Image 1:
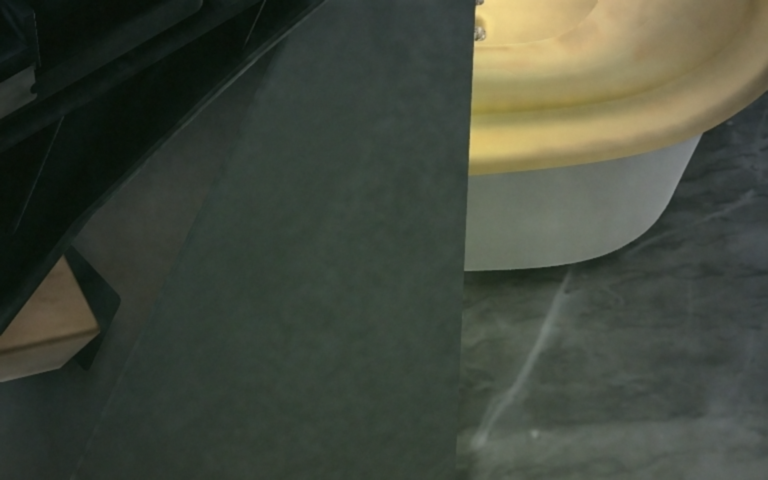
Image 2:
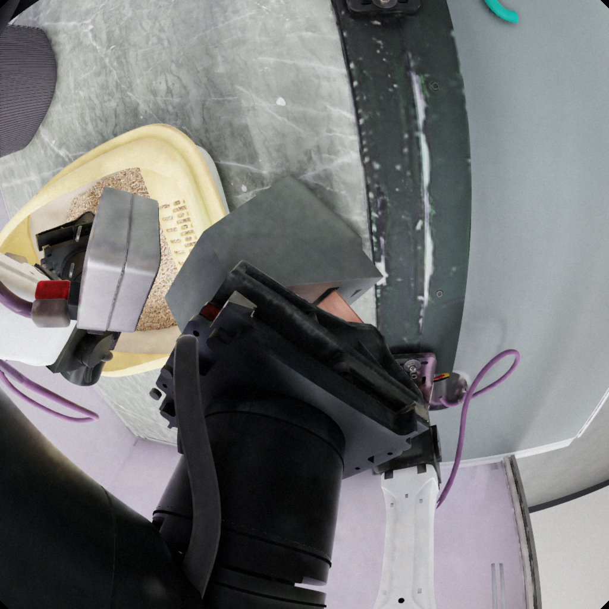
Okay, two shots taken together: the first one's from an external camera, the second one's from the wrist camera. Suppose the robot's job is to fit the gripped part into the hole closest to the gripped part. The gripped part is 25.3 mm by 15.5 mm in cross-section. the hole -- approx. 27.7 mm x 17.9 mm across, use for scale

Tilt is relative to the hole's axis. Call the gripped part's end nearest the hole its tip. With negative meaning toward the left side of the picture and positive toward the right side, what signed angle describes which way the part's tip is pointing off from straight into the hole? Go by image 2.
-4.6°

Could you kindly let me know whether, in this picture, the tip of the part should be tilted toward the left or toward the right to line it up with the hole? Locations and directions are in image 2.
The tip should be tilted toward the right.

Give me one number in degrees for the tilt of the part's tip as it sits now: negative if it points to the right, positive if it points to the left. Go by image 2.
+4.6°

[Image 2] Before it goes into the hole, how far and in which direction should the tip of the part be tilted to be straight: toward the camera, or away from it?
1.8° away from the camera

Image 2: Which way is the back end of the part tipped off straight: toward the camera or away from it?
The back end is tipped away from the camera.

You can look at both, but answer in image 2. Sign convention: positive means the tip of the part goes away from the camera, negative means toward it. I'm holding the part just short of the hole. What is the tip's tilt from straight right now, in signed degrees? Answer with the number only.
-1.8
